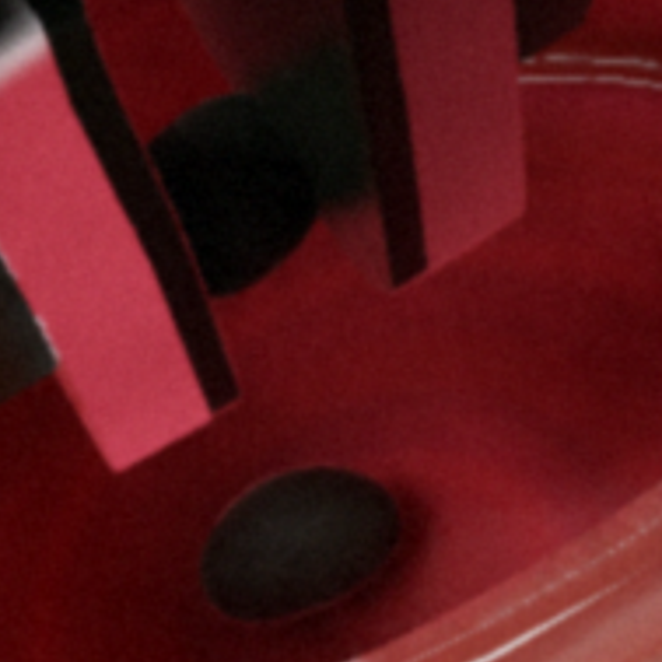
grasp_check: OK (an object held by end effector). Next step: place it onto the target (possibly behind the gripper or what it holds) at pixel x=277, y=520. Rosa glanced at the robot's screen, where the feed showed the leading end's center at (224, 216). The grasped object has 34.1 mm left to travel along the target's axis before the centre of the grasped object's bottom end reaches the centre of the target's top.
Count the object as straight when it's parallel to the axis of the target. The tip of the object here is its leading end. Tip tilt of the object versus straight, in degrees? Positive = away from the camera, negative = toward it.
+5°
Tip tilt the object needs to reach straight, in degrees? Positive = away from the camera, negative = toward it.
-5°
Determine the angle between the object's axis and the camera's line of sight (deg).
31
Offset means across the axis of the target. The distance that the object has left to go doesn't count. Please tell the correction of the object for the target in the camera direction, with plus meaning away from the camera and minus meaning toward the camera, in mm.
+3 mm
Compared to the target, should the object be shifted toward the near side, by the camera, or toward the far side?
Toward the far side, 3 mm.
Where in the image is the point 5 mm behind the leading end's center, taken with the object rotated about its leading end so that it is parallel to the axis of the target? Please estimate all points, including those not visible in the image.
(195, 162)
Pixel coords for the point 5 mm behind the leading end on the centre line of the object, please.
(201, 167)
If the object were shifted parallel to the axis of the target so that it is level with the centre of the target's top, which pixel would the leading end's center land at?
(379, 509)
